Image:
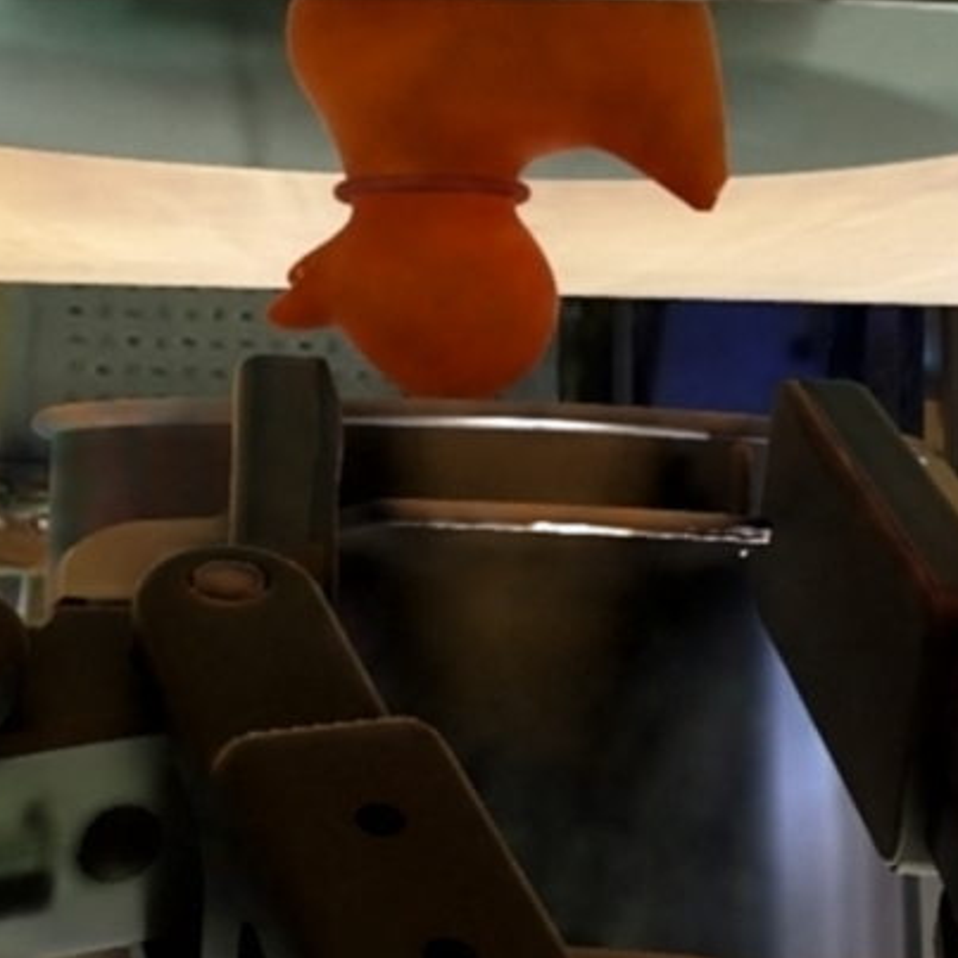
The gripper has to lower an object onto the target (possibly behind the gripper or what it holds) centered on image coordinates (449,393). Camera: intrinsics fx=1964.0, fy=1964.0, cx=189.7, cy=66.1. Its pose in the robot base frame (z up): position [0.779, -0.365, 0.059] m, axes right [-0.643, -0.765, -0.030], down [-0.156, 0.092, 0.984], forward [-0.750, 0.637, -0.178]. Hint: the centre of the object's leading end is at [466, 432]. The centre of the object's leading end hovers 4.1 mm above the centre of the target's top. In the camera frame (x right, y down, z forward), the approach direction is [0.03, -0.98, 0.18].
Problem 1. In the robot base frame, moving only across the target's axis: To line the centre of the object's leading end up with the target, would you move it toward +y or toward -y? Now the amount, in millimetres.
+y, 0.2 mm

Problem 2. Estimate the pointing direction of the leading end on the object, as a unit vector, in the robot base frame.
[-0.06, 0.04, -1.00]

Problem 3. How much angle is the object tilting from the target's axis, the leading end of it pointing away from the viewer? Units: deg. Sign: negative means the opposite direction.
+4

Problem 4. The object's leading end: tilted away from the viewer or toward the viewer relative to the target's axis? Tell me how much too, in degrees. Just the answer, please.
away, 4°

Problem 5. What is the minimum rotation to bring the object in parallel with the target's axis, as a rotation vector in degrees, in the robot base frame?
[-2, -3, 0]
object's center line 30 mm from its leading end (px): [464, 717]
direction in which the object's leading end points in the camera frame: [0.04, -0.97, 0.24]
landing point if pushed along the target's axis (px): [466, 394]
